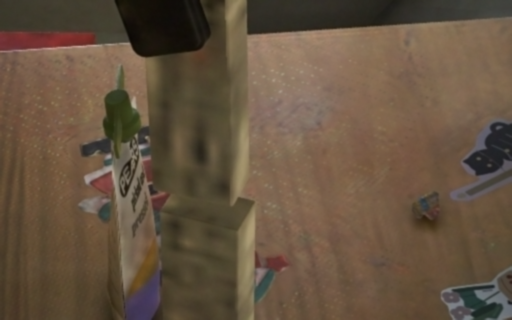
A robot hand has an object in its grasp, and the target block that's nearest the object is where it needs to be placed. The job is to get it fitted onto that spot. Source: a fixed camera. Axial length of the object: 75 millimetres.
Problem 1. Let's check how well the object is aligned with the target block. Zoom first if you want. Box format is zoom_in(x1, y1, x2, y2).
zoom_in(60, 40, 340, 320)
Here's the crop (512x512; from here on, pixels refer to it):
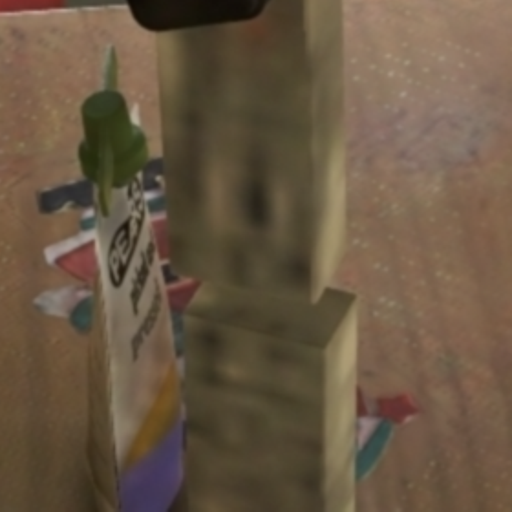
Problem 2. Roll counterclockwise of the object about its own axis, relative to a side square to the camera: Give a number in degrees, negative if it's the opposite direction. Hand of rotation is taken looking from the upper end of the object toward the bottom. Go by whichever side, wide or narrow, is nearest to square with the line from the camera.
-23
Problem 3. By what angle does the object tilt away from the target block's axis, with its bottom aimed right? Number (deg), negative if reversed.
1
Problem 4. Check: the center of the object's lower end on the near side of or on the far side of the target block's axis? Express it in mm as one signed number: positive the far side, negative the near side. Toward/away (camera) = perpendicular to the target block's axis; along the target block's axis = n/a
0
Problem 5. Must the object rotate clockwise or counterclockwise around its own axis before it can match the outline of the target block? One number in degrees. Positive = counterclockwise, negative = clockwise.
-1
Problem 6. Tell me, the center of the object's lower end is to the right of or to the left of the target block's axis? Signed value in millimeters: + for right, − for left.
-2
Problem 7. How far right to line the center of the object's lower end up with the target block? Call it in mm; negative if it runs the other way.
2
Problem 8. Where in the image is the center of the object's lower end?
(258,263)
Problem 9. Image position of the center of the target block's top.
(270,302)
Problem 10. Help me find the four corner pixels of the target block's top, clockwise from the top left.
(216,257), (359,292), (325,349), (179,313)
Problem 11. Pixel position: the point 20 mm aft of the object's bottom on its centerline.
(253,162)
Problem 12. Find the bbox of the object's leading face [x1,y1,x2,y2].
[168, 220, 348, 306]
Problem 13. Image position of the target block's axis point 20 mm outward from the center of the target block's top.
(268,205)
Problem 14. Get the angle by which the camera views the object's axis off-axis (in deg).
51
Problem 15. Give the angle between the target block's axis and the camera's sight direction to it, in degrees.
50
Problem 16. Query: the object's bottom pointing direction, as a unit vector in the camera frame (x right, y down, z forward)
[0.02, 0.79, 0.61]
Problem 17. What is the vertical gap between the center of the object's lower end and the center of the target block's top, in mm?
8
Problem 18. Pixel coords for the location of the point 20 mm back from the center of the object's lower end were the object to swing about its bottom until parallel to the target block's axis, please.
(256,163)
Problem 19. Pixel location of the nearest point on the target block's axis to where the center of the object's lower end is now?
(269,264)
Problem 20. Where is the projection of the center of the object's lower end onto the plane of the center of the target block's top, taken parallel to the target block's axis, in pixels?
(259,301)
